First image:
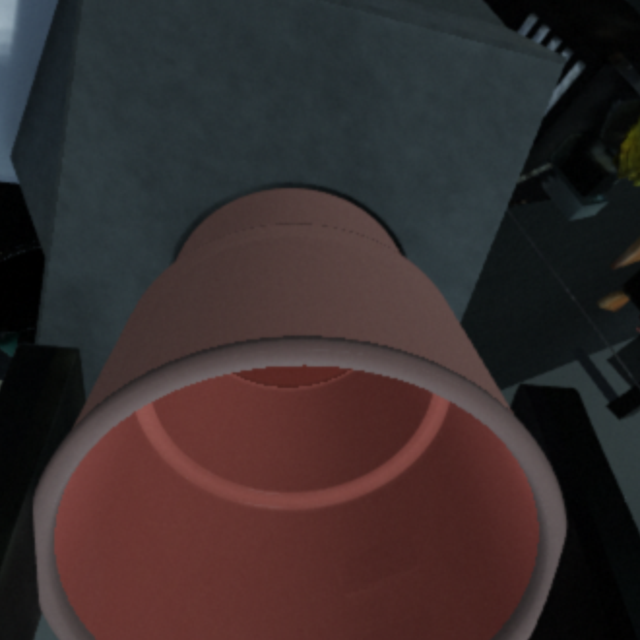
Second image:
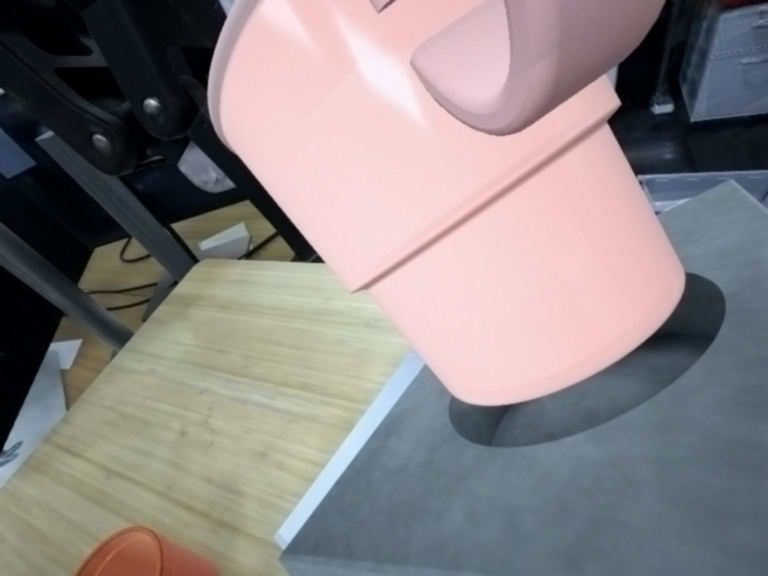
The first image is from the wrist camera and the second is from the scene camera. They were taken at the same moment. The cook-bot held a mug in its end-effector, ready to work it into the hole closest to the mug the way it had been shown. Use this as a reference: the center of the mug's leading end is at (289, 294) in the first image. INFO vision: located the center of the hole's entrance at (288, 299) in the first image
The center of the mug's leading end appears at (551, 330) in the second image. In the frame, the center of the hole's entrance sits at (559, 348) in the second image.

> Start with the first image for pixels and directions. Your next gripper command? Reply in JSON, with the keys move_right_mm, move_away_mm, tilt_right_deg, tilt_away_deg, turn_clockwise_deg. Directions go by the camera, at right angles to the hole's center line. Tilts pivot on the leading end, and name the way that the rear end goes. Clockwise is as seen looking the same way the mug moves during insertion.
{"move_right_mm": -0.2, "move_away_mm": 2.7, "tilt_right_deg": -1, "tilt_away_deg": 0, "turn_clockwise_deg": 0}
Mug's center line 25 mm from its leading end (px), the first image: (291, 367)
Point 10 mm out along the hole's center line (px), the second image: (530, 306)
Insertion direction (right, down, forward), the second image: [0.58, 0.81, 0.04]
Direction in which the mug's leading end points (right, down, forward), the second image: [0.58, 0.82, 0.05]
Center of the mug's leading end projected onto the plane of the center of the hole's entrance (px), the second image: (559, 342)
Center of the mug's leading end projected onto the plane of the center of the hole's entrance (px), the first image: (289, 288)
